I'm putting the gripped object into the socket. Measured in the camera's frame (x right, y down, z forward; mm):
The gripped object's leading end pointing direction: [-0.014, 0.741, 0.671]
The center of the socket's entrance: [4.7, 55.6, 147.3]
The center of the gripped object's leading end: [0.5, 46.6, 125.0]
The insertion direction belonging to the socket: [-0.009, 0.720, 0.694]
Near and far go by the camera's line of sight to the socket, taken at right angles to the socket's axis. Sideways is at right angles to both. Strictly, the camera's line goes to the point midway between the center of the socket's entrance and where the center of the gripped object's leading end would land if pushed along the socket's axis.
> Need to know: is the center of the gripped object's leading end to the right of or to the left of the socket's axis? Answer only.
Left

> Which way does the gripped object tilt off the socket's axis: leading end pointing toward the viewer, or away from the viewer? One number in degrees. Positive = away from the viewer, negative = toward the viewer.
-2

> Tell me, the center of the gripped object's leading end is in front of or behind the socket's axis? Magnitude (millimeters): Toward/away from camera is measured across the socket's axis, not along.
In front, 10.0 mm
